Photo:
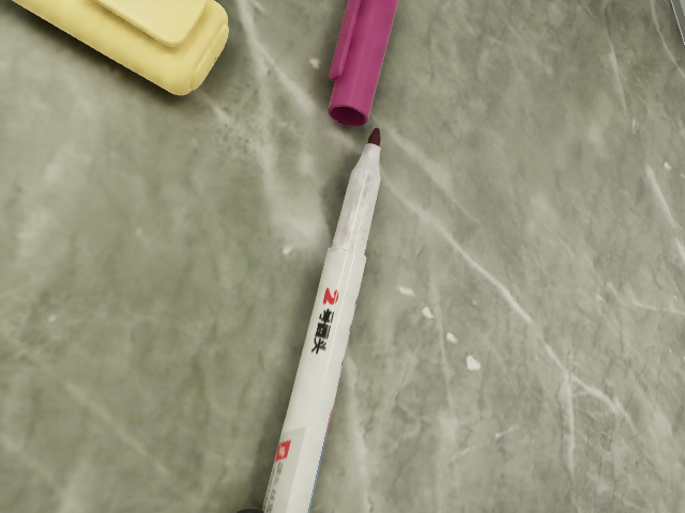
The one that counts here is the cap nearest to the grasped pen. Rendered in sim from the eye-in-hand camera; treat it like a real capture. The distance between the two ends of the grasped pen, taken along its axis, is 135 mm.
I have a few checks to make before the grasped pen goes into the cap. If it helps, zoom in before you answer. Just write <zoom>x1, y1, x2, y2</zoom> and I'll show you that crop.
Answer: <zoom>280, 90, 430, 240</zoom>
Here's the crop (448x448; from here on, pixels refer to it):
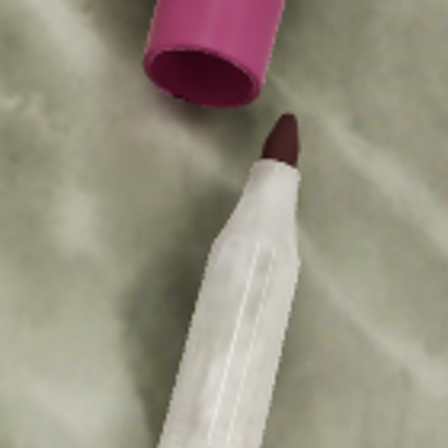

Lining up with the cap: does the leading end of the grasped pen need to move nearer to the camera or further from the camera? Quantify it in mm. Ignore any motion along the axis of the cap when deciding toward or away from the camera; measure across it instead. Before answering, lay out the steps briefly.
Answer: Leading end at (289, 114), cap at (201, 78)
Gap along the axis ≈ 0.4 mm
Pushed straight in, it lands at (290, 110)
Its miss has a component of 8.9 px further from the camera
Scale that way ≈ 5.33 px/mm
Offset = 8.9 / 5.33 = 1.7 mm
=> Nearer, 1.7 mm
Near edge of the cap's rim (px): (205, 52)
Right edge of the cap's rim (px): (252, 91)
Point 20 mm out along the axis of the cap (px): (148, 288)
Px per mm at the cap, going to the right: 11.4
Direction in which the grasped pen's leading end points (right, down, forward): [0.23, -0.96, 0.18]
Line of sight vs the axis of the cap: 63°
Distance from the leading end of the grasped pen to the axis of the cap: 8.5 mm
